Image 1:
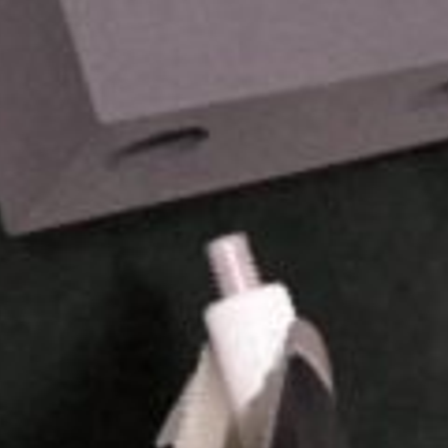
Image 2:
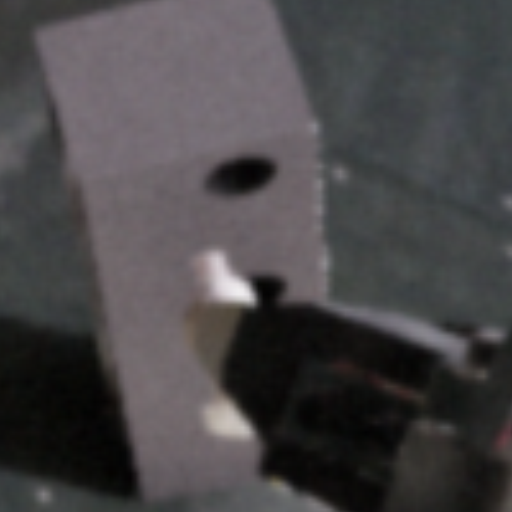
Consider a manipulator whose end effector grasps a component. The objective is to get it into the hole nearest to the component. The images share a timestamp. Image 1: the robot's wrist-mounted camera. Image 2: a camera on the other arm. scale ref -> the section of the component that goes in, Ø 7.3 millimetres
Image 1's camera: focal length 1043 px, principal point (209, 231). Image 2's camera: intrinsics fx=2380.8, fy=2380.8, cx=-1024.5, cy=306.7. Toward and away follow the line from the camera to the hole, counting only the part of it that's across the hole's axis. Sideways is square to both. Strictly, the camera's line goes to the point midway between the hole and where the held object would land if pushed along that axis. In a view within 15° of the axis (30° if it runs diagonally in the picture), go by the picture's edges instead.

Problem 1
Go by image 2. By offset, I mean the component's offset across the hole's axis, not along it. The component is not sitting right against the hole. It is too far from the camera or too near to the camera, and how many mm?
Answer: Too far from the camera, by 5.6 mm.
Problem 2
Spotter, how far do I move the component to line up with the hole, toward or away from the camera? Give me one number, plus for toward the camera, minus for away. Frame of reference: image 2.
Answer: +5.6 mm
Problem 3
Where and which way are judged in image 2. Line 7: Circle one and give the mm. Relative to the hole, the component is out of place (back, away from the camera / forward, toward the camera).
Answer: Back, away from the camera, 5.6 mm
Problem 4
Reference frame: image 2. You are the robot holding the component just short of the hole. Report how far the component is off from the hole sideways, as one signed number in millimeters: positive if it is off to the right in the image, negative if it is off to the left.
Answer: -6.3 mm
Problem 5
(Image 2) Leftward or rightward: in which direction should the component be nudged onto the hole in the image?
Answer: Rightward
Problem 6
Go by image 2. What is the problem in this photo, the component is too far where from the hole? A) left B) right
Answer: A
